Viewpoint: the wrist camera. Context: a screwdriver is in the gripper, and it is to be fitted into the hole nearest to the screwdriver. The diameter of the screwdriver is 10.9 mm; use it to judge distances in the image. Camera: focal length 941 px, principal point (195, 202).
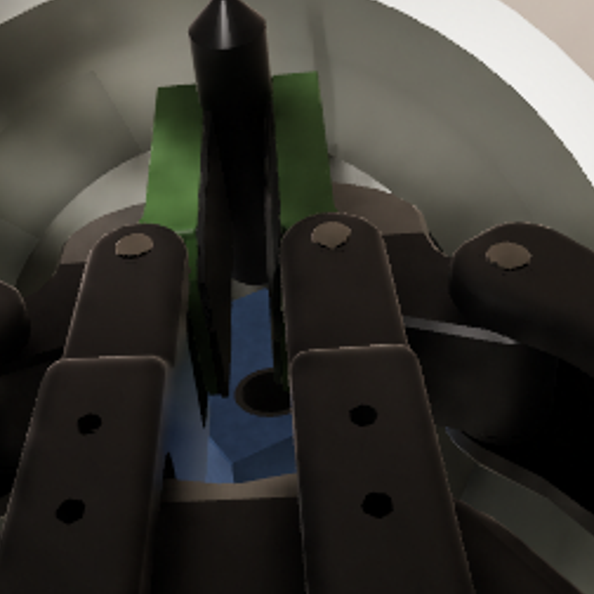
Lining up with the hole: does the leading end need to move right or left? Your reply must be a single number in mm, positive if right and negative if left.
0.1

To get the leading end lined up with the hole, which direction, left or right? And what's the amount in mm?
0.1 mm right

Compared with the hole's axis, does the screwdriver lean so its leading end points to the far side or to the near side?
Far side

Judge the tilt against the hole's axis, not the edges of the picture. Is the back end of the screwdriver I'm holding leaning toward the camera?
Yes.
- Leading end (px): (257, 273)
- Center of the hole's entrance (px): (273, 391)
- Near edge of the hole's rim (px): (275, 412)
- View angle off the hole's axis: 52 degrees

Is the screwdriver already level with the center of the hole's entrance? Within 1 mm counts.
No
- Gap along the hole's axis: 26.2 mm
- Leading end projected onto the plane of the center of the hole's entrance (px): (272, 393)
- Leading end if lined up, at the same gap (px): (258, 272)
